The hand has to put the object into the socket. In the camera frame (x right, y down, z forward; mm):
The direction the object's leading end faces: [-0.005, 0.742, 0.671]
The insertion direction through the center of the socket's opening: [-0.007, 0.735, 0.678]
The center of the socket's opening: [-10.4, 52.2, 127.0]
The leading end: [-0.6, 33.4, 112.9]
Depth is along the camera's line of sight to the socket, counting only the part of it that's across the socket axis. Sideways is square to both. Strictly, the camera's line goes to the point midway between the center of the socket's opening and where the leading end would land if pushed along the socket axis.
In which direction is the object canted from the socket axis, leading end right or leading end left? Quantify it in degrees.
0°

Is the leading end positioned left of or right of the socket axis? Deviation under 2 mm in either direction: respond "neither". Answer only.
Right

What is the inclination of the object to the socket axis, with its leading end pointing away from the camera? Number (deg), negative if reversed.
-1

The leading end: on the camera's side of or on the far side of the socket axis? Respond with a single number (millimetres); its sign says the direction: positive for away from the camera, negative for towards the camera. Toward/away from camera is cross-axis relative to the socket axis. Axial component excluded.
+1.5
